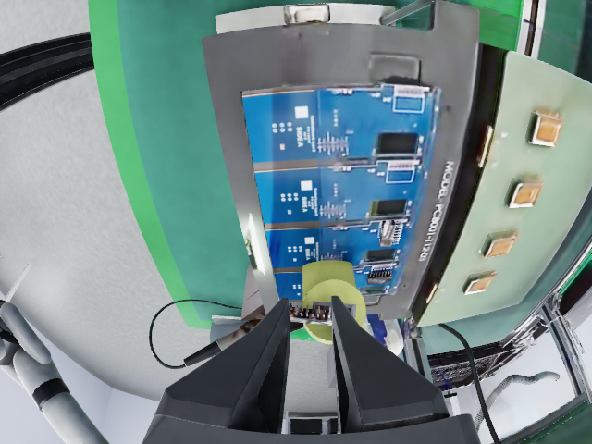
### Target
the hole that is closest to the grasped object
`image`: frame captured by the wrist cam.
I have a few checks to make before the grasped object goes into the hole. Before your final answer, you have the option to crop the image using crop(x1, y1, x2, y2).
crop(220, 250, 380, 410)
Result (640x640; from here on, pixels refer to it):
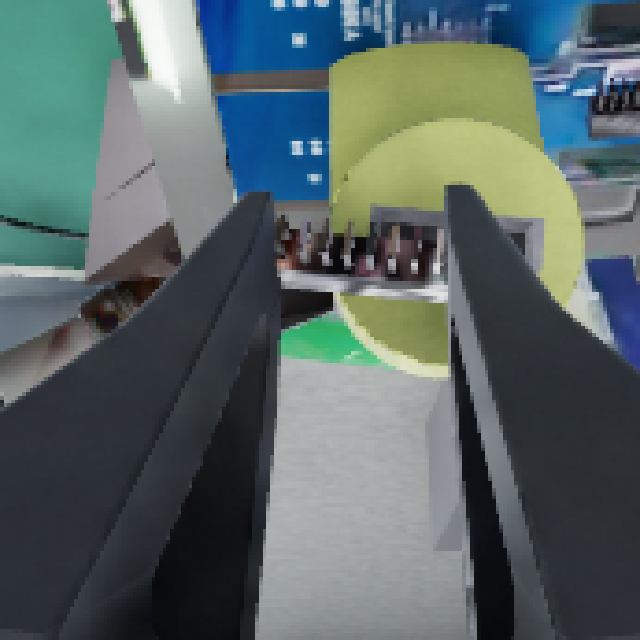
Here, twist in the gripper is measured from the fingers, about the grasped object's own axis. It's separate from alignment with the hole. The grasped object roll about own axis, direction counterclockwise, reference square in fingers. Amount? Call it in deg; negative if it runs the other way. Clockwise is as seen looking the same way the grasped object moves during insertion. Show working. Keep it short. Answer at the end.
Across its leading end, its midline runs from (281, 267) to (447, 283)
Square in the fingers, that would run from (280, 277) to (448, 273)
So it's rolled about 7° clockwise
Final answer: -7
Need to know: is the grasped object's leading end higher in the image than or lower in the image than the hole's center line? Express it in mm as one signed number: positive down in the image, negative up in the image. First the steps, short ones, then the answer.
Leading end at (363, 276), hole at (456, 239)
Gap along the axis ≈ 27.8 mm
Pushed straight in, it lands at (366, 306)
Its miss has a component of 64.0 px down in the image
Scale that way ≈ 6.52 px/mm
Offset = 64.0 / 6.52 = 9.8 mm
Final answer: +9.8
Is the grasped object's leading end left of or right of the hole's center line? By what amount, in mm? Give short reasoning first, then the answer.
Leading end at (363, 276), hole at (456, 239)
Gap along the axis ≈ 27.8 mm
Pushed straight in, it lands at (366, 306)
Its miss has a component of 92.2 px left
Scale that way ≈ 6.75 px/mm
Offset = 92.2 / 6.75 = 13.7 mm
Final answer: Left, 13.7 mm
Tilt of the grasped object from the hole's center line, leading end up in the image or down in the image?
Down
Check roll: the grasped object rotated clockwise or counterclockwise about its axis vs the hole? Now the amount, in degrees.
0°
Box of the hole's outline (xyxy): [377, 209, 533, 268]
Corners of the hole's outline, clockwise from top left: (382, 209), (533, 221), (530, 268), (377, 256)
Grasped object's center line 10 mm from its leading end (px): (360, 252)
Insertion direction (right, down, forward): [0.06, 0.50, 0.86]
